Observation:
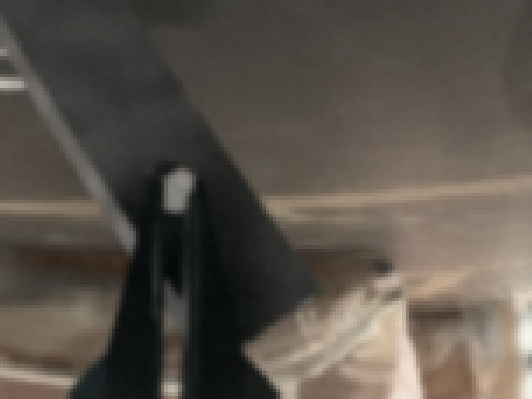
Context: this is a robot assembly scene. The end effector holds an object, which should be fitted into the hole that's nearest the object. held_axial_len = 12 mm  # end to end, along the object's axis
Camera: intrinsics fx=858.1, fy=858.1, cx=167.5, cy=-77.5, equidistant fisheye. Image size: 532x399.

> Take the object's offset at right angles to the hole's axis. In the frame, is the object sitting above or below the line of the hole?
Below

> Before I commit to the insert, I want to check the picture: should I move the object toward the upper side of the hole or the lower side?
Move it toward the upper side in the picture.
